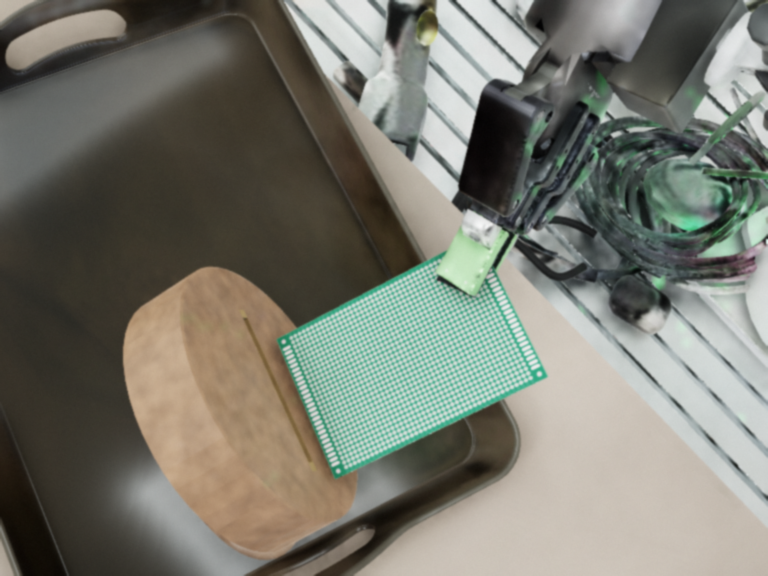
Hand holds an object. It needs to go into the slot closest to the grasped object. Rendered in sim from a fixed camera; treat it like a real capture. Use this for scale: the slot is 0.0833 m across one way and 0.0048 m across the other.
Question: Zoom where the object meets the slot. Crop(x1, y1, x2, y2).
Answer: crop(140, 126, 590, 576)
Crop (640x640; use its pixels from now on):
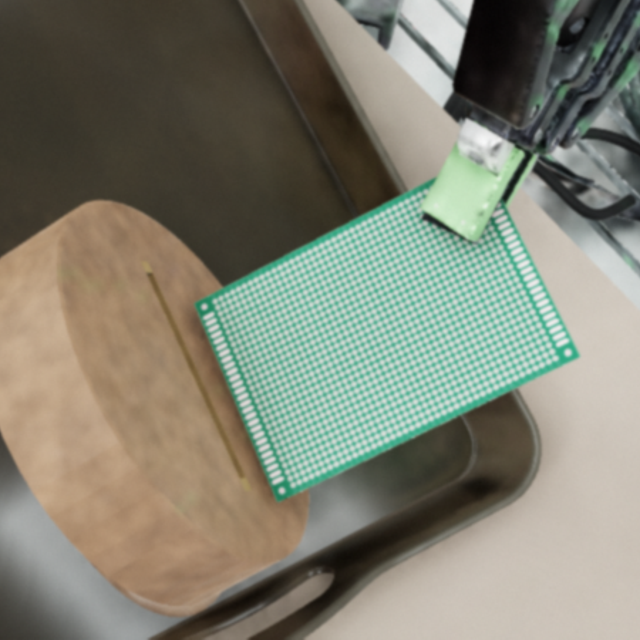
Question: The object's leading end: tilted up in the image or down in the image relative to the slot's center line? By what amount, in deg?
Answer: up, 3°
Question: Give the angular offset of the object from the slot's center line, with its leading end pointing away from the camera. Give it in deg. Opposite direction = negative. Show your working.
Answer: Leading end at (235, 400)
50 mm back along its center line: (354, 341)
If it were straight, that would be at (347, 335)
The difference has a component of 3.5 px away from the camera
At about 0.84 px/mm, that's 3.5 / 0.84 = 4.2 mm
Its rear end leans asin(4.2 / 50) = 5° that way, so its leading end points toward the camera
Final answer: -5
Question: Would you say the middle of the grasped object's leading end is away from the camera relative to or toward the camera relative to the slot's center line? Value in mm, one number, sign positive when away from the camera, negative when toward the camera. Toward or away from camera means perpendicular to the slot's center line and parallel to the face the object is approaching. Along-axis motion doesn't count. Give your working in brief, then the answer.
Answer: Leading end at (235, 400), slot at (195, 373)
Gap along the axis ≈ 3.8 mm
Pushed straight in, it lands at (227, 405)
Its miss has a component of 11.6 px away from the camera
Scale that way ≈ 1.13 px/mm
Offset = 11.6 / 1.13 = 10.3 mm
Final answer: +10.3
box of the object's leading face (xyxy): [193, 303, 278, 502]
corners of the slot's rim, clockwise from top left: (146, 272), (152, 273), (245, 477), (240, 478)
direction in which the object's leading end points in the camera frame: [-0.87, 0.45, 0.18]
